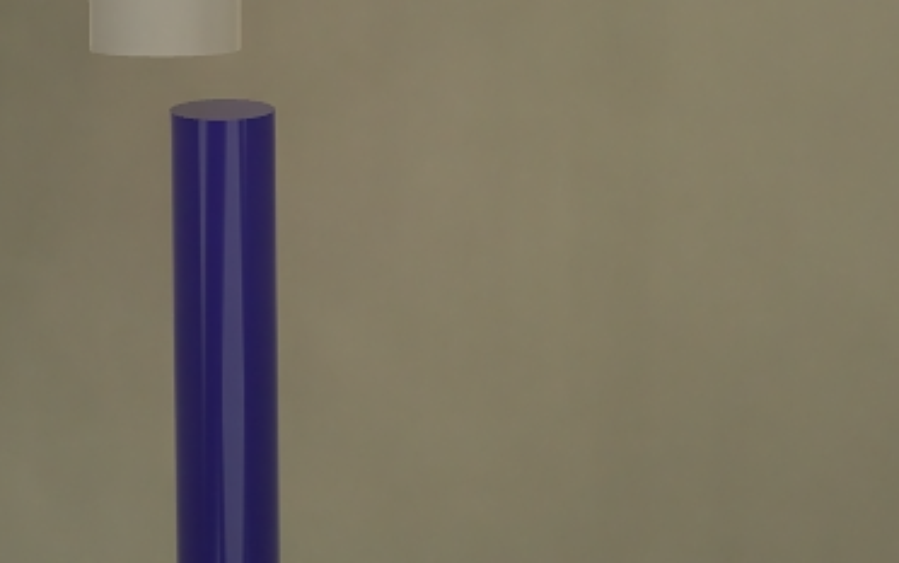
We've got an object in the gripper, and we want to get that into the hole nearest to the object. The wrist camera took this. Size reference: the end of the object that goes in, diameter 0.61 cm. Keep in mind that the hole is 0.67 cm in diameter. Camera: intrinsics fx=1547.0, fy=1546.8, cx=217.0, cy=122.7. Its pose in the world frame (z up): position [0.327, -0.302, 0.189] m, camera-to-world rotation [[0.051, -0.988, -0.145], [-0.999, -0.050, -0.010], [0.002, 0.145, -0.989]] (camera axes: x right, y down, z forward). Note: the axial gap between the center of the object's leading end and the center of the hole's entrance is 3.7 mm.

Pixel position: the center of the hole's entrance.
[165, 49]

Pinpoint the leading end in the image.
[222, 109]

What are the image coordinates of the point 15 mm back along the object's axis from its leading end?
[225, 359]

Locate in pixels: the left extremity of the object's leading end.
[169, 110]

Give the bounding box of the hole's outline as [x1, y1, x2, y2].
[102, 44, 227, 55]

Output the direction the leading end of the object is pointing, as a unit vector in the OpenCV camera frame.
[-0.01, -0.98, -0.21]

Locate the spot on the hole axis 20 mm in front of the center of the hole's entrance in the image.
[167, 403]

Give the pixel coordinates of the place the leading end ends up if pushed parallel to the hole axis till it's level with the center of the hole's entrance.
[222, 44]

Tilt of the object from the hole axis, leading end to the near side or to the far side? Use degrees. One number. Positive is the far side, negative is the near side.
-4

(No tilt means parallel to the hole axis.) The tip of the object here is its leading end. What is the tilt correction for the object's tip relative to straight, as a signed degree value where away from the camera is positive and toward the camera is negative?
+4°

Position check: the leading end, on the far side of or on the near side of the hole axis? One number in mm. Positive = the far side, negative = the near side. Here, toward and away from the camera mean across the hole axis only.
2.8

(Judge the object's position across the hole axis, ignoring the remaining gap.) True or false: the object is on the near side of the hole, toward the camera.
False

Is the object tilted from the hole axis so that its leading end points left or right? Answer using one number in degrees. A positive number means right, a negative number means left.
-1

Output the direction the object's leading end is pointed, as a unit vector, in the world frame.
[1.00, 0.06, 0.06]

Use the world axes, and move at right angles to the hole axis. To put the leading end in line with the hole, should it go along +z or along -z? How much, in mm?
2.9 mm +z

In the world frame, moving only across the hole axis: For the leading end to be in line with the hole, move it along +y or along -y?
+y

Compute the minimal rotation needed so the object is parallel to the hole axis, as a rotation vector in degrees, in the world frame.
[0, 4, -1]

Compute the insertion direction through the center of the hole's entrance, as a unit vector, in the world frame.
[1.00, 0.05, -0.01]
